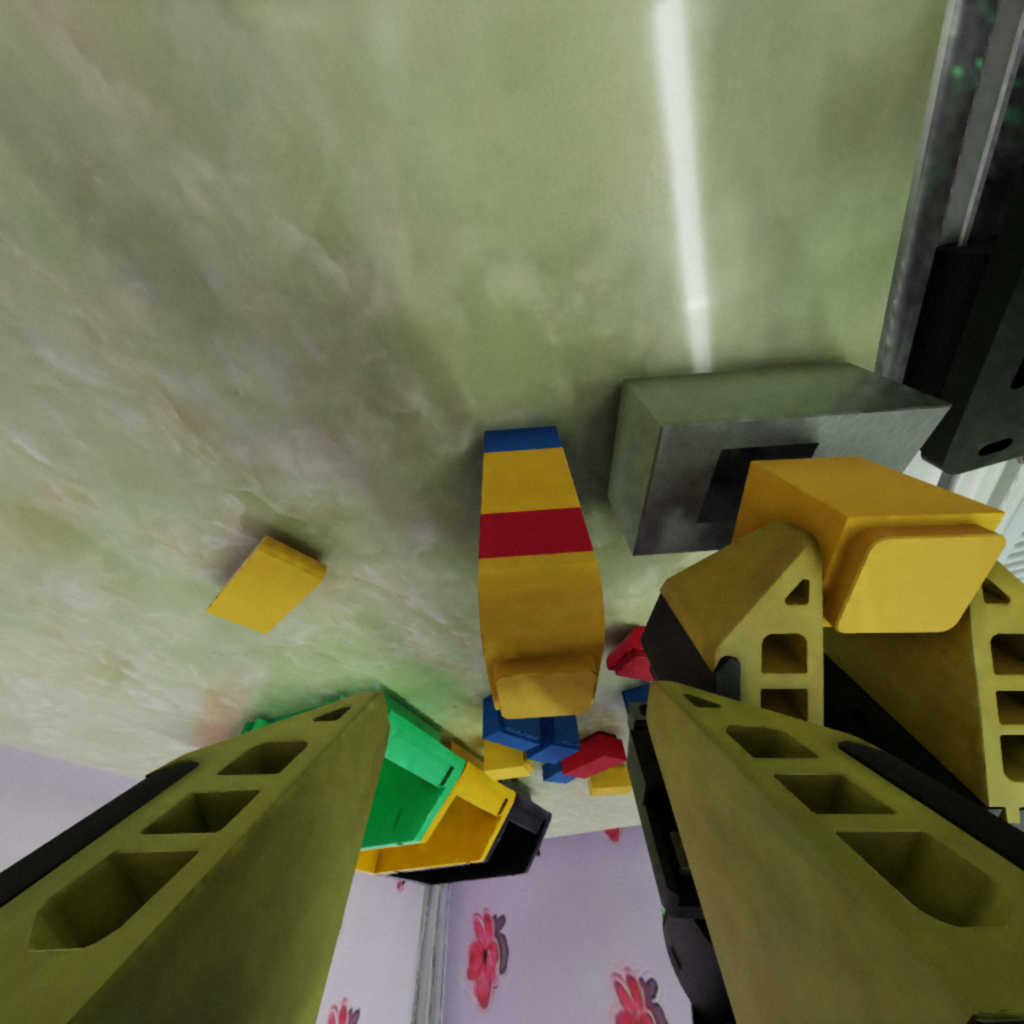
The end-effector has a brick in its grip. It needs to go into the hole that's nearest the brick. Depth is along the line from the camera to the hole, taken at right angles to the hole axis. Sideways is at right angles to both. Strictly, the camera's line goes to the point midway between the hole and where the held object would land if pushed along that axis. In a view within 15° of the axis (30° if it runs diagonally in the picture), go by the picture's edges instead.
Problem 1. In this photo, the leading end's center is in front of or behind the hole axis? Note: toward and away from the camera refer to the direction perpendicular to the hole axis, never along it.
behind

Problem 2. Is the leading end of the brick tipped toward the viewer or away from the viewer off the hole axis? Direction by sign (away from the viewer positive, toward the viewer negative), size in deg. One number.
12

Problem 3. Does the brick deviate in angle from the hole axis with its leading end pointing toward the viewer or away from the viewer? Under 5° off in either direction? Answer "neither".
away

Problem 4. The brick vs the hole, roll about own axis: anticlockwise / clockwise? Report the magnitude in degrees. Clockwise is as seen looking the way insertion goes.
0°

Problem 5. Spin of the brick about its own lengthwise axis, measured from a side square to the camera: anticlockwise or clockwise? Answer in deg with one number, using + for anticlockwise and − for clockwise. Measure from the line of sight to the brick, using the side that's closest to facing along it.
34

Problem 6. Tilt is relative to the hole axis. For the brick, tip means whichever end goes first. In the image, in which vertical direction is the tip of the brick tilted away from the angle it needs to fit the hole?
Down

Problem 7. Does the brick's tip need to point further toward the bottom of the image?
No

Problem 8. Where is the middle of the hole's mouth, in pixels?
[753, 486]

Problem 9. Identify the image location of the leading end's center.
[789, 504]

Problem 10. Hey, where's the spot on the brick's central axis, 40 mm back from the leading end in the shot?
[902, 579]

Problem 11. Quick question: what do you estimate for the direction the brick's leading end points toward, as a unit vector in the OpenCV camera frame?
[0.05, -0.44, 0.90]

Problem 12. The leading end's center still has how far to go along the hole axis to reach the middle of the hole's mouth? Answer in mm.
13.3 mm

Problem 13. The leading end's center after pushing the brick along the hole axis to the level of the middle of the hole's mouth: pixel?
[766, 481]
